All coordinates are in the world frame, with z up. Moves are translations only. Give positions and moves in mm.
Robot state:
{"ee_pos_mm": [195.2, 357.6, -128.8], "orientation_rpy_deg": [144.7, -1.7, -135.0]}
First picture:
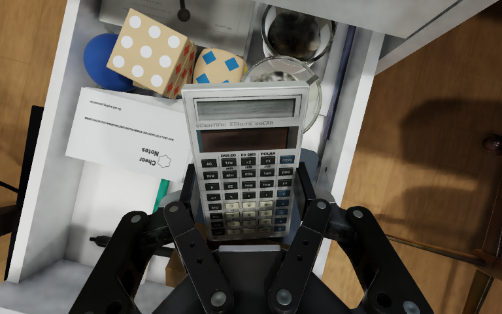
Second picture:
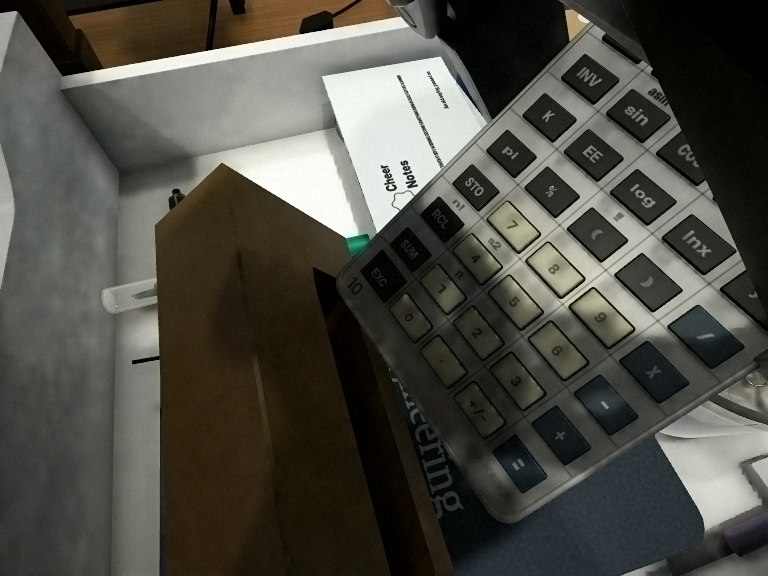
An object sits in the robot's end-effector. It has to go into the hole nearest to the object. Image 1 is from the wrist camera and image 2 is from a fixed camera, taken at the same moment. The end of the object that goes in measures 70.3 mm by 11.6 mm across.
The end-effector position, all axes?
[195.2, 357.6, -128.8]
